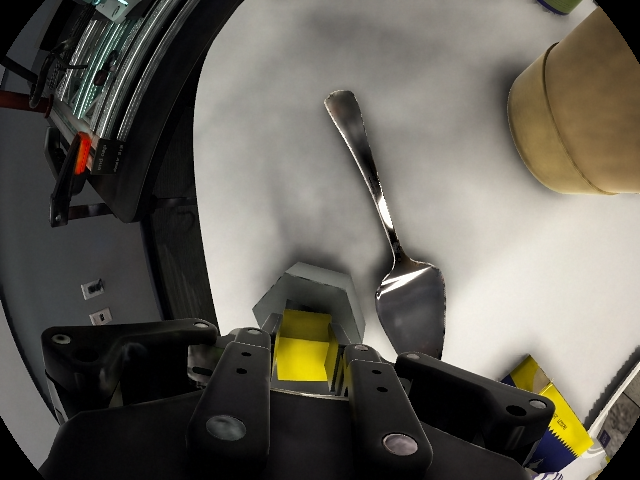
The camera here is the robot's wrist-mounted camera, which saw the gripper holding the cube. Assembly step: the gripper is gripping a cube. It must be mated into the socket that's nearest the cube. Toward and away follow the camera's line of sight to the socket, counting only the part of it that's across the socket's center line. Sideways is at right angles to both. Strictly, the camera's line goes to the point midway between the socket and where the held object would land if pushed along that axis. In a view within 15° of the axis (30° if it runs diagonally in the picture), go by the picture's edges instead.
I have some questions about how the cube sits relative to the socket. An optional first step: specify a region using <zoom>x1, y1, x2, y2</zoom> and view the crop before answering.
<zoom>270, 290, 370, 390</zoom>
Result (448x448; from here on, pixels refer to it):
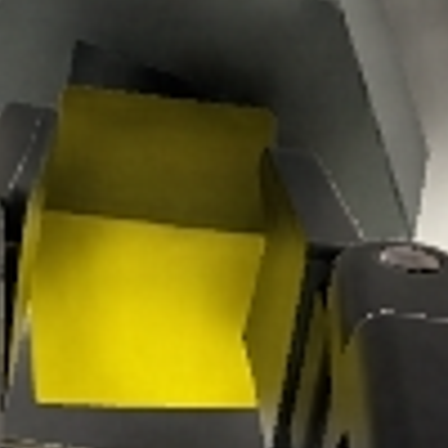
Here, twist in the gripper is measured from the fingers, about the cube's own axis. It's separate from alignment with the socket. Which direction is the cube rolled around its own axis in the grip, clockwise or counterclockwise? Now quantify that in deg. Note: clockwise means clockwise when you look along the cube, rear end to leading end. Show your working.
Across its leading end, its midline runs from (66, 180) to (268, 192)
Square in the fingers, that would run from (66, 168) to (266, 204)
So it's rolled about 8° counterclockwise
Answer: Counterclockwise, 8°
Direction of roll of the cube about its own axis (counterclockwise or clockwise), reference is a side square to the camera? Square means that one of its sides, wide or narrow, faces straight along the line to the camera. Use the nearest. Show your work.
Across its leading end, its midline runs from (66, 180) to (268, 192)
Square to the camera, that would run from (66, 171) to (267, 201)
So it's rolled about 6° counterclockwise
Answer: Counterclockwise
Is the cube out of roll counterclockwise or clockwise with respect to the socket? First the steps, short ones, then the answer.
Across its leading end, its midline runs from (66, 180) to (268, 192)
Matched to the socket, that would run from (67, 167) to (266, 205)
So it's rolled about 9° counterclockwise
Answer: Counterclockwise
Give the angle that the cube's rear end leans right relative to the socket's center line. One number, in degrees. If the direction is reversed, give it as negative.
12
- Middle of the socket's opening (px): (153, 168)
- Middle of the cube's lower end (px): (166, 187)
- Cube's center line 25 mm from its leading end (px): (149, 302)
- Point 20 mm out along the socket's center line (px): (106, 242)
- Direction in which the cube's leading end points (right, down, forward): [0.04, -0.22, 0.97]
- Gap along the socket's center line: 3.7 mm
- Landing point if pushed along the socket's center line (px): (174, 174)
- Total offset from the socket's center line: 3.0 mm
